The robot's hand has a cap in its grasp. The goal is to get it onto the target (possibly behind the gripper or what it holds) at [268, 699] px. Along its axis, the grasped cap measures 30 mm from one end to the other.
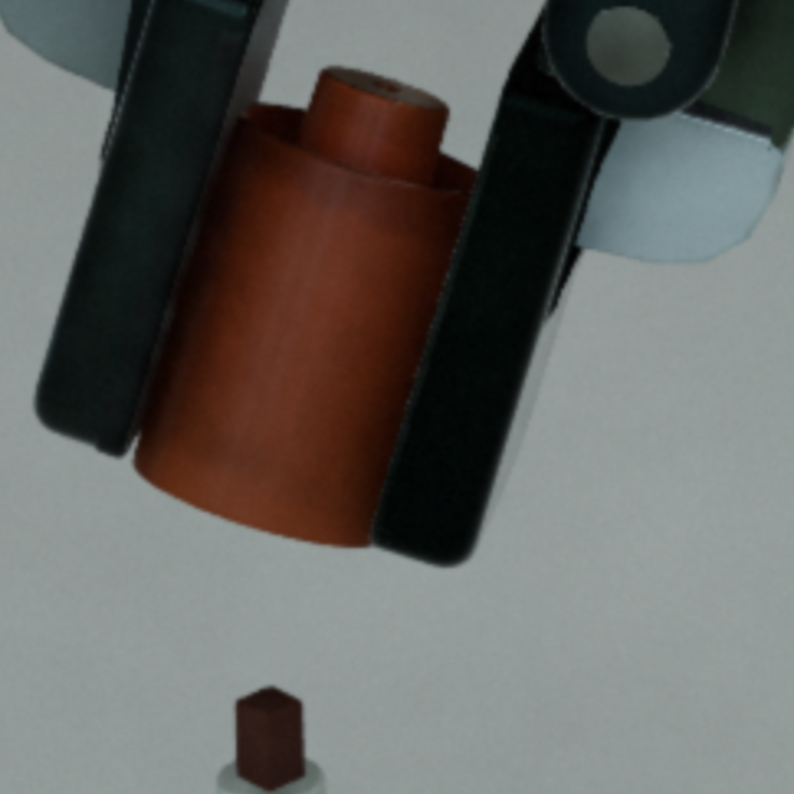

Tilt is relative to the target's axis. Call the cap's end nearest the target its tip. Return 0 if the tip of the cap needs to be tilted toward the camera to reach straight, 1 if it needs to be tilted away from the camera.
1
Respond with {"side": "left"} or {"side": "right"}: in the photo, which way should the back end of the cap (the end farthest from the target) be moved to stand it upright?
{"side": "left"}
